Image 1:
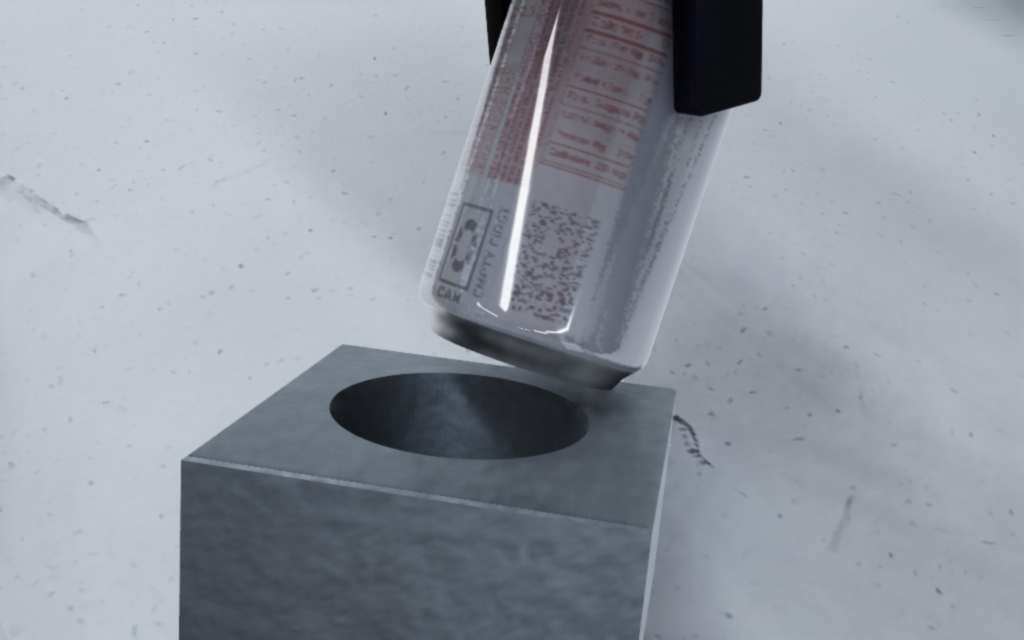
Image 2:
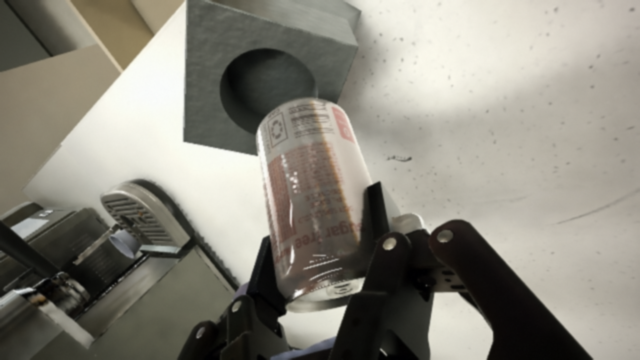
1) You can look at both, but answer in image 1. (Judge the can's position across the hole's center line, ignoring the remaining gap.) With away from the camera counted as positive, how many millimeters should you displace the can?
-19.9 mm
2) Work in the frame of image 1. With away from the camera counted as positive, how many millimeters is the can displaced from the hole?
19.9 mm
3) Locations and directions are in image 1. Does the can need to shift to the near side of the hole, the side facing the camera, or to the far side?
near
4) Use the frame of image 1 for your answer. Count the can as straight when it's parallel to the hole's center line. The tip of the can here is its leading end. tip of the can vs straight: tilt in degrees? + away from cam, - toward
-11°
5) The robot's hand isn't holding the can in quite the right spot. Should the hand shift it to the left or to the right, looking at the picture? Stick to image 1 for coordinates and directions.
It should shift it to the left.
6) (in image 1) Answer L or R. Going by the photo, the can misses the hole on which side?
R
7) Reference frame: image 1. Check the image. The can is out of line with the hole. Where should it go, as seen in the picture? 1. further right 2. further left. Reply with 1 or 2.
2
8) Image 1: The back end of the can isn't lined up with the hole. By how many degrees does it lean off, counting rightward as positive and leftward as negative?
+13°
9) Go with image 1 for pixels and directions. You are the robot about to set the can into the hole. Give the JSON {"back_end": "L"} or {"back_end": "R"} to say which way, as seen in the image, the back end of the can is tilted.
{"back_end": "R"}
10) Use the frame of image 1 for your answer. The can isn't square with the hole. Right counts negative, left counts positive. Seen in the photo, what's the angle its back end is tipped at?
-13°
